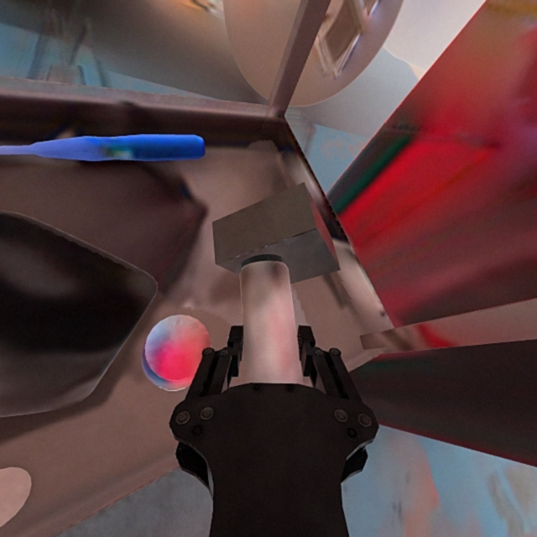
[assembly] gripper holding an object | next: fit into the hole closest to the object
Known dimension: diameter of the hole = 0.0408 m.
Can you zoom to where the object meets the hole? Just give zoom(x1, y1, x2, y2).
zoom(120, 170, 390, 440)
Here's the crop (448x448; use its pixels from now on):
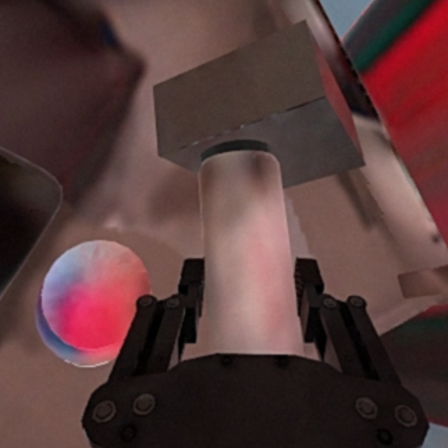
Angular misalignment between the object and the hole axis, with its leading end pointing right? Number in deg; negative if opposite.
3
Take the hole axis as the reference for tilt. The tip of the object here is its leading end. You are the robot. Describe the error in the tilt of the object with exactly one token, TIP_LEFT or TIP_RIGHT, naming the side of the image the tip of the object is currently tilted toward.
TIP_RIGHT
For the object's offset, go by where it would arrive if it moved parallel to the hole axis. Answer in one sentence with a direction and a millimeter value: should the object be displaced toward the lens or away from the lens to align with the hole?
It should be displaced 23 mm away from the lens.
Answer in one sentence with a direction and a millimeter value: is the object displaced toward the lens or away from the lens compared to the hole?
It is displaced 23 mm toward the lens.
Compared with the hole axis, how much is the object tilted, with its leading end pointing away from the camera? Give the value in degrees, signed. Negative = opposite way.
-5
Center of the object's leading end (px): x=238, y=162
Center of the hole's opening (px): x=235, y=155
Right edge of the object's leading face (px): x=276, y=158
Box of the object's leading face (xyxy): [200, 149, 275, 172]
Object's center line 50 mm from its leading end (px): x=248, y=269
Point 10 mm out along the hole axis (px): x=238, y=172
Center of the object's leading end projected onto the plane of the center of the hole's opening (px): x=234, y=138
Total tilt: 6°
